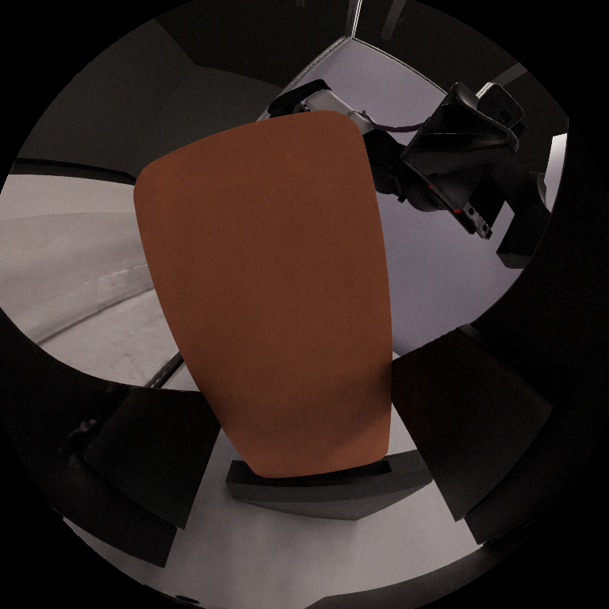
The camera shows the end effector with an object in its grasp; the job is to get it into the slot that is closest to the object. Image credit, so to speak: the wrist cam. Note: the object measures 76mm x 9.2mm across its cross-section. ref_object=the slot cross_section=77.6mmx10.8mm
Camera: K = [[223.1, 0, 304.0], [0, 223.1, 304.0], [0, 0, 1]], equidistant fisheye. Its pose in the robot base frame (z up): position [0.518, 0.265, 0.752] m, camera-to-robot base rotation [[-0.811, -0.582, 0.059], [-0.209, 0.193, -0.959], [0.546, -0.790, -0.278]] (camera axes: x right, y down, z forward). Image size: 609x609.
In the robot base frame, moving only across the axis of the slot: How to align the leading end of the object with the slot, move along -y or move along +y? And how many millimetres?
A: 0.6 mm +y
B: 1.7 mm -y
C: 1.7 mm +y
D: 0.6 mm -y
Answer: B
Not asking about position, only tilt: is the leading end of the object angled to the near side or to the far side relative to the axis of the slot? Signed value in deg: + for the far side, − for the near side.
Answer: 9
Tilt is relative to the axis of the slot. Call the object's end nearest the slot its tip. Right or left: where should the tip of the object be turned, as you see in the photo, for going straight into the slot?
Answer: left
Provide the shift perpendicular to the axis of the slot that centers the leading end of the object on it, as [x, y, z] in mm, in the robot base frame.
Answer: [-3.6, -1.7, 2.6]
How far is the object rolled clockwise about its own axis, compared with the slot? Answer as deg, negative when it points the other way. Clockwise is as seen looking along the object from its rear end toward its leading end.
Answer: -1
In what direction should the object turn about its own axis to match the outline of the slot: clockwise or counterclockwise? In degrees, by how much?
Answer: 1° clockwise
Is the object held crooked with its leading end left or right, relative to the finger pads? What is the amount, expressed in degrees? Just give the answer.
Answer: 1° right
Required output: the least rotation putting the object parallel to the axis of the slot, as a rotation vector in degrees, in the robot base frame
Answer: [8, -8, -6]
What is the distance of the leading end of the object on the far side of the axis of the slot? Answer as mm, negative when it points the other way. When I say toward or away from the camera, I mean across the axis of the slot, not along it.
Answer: -1.2
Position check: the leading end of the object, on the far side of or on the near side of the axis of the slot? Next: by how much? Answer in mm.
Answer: 1.2 mm to the near side
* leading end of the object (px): (321, 467)
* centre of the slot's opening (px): (328, 473)
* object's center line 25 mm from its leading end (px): (314, 445)
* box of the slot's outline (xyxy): [264, 459, 392, 480]
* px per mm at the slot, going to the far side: 1.2
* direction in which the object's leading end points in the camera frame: [0.20, 0.92, 0.33]
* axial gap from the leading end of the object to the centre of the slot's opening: 8.3 mm
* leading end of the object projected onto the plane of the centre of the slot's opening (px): (321, 474)
